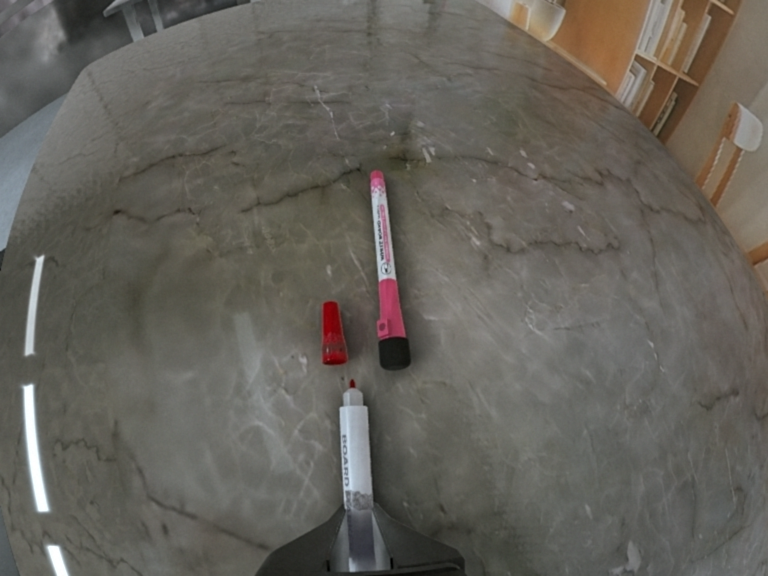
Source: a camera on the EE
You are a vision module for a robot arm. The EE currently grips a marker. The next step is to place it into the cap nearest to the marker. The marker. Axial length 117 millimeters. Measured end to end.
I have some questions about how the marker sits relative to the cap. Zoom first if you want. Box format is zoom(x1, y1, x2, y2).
zoom(290, 310, 420, 440)
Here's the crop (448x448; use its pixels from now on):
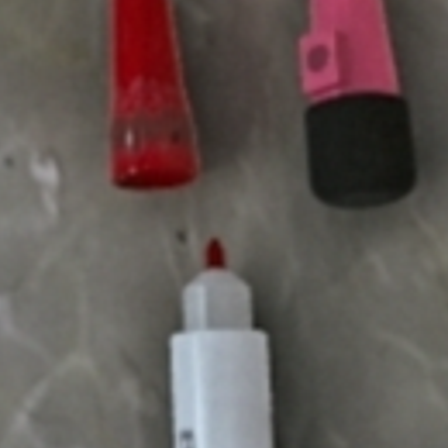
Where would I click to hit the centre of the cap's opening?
[155, 180]
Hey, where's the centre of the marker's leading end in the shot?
[214, 236]
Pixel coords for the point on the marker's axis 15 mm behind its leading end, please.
[218, 335]
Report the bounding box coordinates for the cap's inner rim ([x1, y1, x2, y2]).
[115, 169, 196, 191]
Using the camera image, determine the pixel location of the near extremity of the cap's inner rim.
[153, 170]
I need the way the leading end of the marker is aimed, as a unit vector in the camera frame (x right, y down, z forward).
[-0.07, -0.89, 0.45]
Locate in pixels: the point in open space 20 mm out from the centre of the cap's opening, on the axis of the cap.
[168, 309]
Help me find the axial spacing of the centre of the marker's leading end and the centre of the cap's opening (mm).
10.0
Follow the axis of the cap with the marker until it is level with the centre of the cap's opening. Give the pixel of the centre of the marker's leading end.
[207, 172]
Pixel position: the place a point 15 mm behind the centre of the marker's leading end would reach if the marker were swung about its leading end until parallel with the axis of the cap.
[225, 335]
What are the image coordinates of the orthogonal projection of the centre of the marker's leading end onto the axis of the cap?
[161, 244]
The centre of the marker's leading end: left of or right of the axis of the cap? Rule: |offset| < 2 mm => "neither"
Right
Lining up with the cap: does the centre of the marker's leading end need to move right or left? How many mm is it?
8.0 mm left
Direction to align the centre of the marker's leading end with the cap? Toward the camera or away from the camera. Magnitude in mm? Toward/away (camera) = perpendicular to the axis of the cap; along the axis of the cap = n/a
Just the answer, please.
1.9 mm away
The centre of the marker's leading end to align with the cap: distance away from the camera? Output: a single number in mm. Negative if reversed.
1.9
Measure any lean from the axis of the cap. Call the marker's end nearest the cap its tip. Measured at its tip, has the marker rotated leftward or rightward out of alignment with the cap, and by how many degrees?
Rightward, 4°
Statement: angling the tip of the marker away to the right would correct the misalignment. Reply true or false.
false
